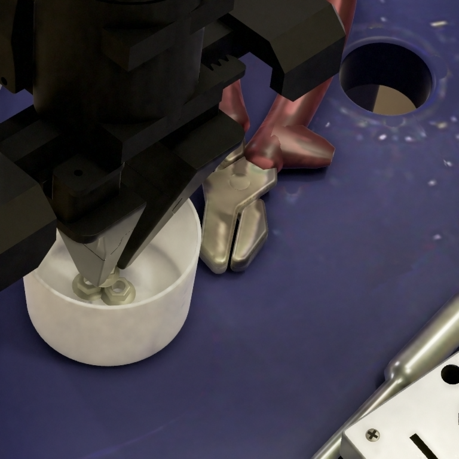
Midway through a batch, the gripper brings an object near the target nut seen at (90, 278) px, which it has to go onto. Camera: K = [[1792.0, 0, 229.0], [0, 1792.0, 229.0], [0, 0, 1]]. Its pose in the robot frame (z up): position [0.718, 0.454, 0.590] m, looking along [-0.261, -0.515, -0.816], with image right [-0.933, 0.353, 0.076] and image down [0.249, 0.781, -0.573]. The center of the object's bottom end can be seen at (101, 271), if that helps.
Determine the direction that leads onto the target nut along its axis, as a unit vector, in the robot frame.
[0.00, 0.00, -1.00]
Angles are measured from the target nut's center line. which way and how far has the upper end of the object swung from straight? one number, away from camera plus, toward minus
-5°
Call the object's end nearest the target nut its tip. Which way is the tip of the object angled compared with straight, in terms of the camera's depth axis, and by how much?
Away from the camera, 5°
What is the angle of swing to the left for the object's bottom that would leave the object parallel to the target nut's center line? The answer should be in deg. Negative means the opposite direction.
-13
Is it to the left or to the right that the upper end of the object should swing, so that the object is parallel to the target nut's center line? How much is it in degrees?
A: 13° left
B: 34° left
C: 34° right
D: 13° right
A
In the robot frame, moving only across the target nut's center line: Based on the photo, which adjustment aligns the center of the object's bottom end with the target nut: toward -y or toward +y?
-y
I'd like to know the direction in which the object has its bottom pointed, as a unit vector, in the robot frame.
[0.19, -0.15, -0.97]
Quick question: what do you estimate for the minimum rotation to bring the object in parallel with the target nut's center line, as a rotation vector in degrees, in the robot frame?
[9, 11, 0]
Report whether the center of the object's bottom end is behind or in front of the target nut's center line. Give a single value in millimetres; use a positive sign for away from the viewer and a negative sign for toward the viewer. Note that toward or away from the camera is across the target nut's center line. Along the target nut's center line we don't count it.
+1
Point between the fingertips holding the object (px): (103, 272)
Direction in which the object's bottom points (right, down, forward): [-0.31, 0.49, 0.82]
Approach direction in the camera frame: [-0.08, 0.57, 0.82]
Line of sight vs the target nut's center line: 33°
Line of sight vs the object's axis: 32°
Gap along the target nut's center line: 4 mm
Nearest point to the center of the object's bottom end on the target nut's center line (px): (90, 272)
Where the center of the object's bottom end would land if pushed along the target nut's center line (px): (101, 277)
